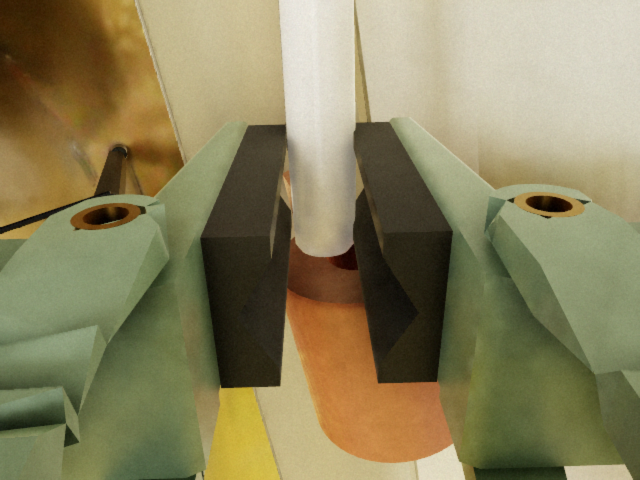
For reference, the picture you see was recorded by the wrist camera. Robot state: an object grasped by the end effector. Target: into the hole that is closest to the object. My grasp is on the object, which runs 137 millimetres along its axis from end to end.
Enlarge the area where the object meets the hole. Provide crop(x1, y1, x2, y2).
crop(130, 0, 510, 380)
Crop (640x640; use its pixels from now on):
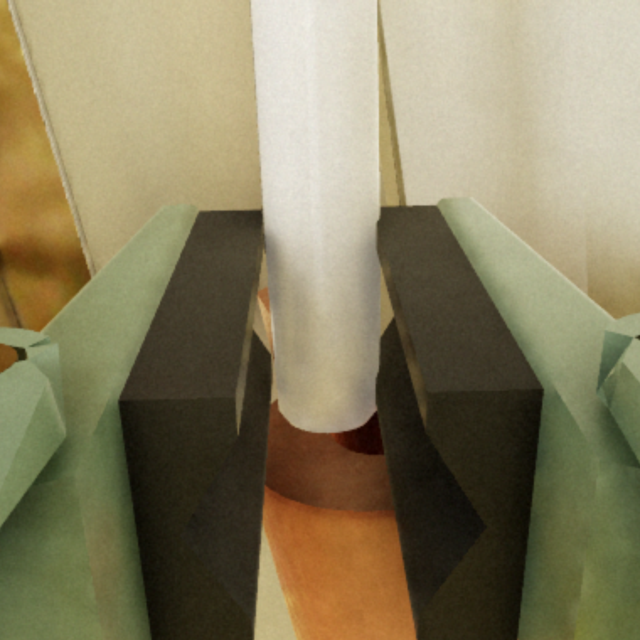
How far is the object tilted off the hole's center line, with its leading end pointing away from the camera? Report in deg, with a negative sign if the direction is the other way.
-5
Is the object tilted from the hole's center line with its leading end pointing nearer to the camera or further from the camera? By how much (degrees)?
nearer, 5°
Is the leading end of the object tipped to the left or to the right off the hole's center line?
left
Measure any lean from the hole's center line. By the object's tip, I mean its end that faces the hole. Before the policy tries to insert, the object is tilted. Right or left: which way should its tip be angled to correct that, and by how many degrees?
Right, 10 degrees
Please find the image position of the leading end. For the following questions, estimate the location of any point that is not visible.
[329, 416]
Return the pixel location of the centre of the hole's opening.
[399, 416]
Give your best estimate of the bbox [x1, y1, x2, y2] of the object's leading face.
[280, 397, 378, 437]
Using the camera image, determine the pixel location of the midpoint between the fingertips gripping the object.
[320, 301]
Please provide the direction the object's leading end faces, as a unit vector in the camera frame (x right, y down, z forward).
[0.04, 0.92, 0.39]
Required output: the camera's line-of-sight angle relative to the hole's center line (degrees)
61°
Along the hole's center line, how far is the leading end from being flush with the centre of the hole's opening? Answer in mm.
2.0 mm
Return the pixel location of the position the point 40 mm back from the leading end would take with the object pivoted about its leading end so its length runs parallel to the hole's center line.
[250, 74]
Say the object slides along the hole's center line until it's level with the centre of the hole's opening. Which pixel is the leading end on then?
[332, 430]
